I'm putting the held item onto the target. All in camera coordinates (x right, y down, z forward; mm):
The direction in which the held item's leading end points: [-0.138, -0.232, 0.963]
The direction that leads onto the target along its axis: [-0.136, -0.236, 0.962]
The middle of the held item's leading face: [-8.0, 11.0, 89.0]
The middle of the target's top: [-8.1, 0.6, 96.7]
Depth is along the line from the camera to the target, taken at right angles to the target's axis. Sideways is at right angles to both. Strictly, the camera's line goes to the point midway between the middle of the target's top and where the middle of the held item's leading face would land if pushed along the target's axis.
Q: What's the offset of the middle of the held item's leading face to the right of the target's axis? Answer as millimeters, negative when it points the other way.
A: -2.5
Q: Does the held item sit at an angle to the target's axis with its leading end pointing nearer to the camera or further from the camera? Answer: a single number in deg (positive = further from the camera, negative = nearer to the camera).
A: 0
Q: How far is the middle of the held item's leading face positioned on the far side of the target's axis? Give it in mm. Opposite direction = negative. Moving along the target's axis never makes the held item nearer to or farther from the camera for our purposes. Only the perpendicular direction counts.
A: 8.0
